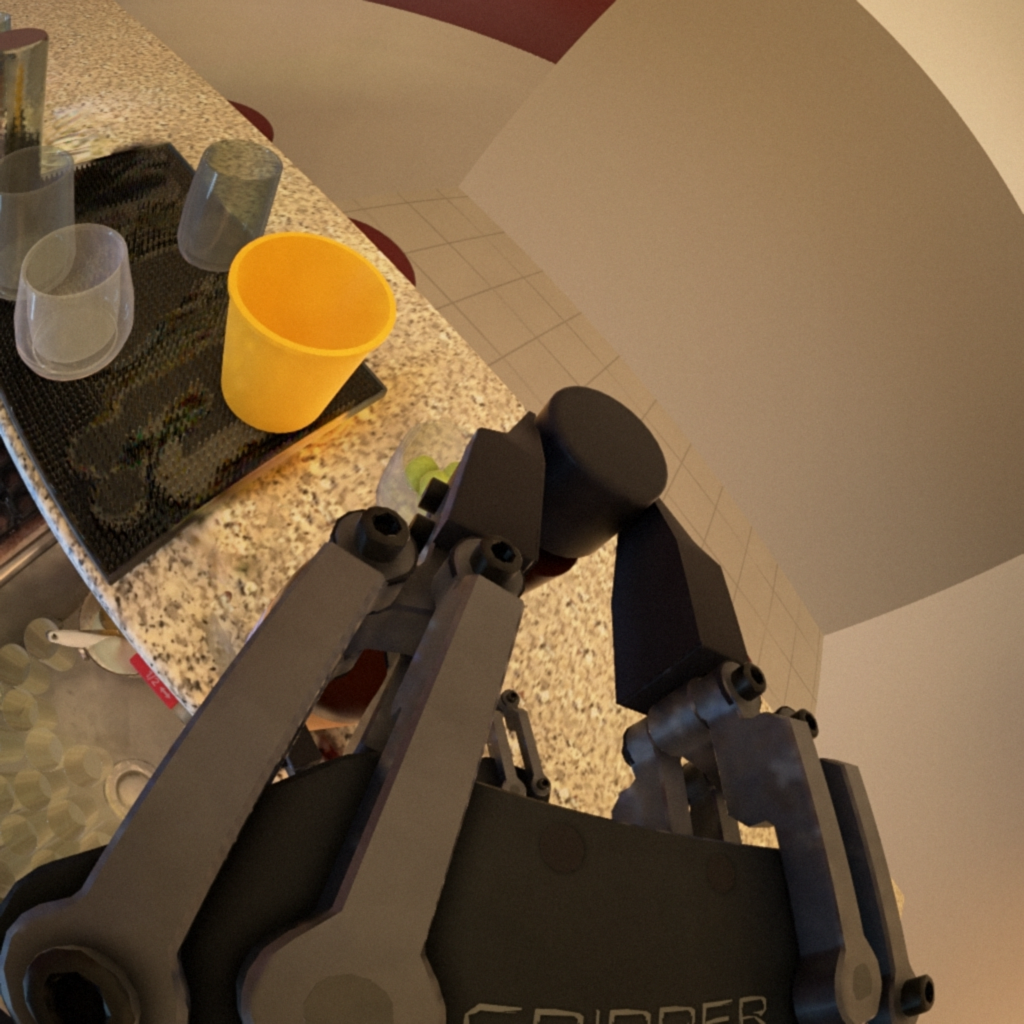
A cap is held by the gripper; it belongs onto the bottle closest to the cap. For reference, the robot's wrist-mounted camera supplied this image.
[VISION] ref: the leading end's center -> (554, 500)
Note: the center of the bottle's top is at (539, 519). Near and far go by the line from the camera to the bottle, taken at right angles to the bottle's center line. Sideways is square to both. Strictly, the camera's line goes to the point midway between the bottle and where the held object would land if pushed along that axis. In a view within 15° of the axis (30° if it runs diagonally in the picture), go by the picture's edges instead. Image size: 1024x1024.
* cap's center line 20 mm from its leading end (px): (603, 448)
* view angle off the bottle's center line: 47°
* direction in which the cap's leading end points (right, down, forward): [-0.47, 0.54, 0.70]
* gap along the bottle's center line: 3.2 mm
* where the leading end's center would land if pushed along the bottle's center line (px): (546, 506)
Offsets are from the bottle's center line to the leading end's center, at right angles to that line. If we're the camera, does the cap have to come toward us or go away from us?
toward us
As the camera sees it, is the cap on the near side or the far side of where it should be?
the far side
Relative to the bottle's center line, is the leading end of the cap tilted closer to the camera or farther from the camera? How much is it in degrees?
0°
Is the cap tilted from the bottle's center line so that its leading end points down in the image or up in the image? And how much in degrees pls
down, 10°
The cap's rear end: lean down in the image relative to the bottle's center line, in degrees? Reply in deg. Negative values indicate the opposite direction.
-10
